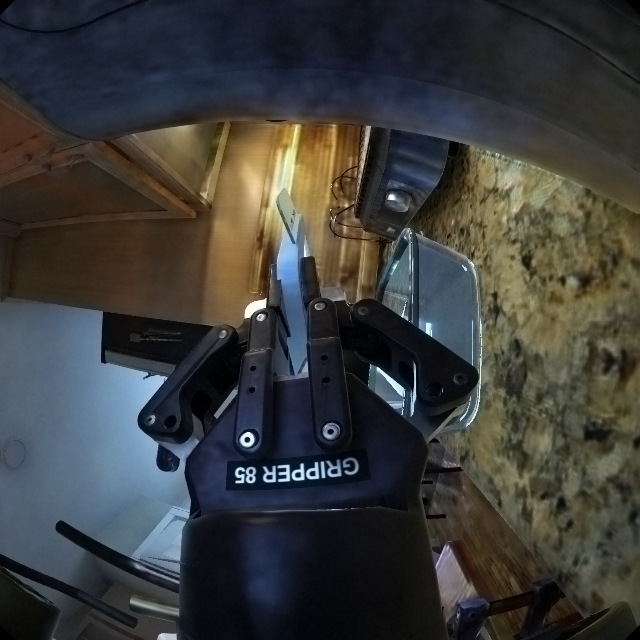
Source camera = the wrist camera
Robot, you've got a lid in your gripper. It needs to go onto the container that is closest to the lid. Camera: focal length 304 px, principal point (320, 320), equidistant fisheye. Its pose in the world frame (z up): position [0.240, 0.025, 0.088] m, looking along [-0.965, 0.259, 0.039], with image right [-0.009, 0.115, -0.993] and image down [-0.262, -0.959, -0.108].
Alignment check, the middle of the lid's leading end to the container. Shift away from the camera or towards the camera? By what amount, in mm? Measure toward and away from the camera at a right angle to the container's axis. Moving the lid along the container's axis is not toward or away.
Hard to tell from this view: probably between 1 mm towards and 20 mm away. A closer look or another angle would help.

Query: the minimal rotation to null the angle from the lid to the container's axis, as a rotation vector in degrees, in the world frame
[-14, 4, 0]

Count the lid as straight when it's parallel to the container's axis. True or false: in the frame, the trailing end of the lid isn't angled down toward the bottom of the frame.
False

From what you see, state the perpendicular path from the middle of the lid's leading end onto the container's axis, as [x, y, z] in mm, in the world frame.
[-13.7, -5.2, 0.0]

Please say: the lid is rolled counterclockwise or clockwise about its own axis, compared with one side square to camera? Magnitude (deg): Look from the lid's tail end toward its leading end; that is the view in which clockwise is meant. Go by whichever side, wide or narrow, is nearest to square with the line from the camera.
Clockwise, 32°

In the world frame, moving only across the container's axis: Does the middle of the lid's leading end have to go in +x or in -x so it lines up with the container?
-x

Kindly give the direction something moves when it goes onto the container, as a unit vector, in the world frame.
[0.00, 0.00, -1.00]

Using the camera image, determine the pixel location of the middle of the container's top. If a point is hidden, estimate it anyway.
(384, 344)

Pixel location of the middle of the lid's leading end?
(317, 327)

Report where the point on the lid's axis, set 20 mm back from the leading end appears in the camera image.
(293, 330)

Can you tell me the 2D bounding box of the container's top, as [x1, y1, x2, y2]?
[363, 210, 409, 455]

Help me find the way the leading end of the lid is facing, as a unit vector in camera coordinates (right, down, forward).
[0.99, -0.14, -0.04]

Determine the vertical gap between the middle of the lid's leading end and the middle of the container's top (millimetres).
59 mm

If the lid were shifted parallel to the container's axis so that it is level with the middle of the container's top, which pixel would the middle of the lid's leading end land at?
(387, 335)
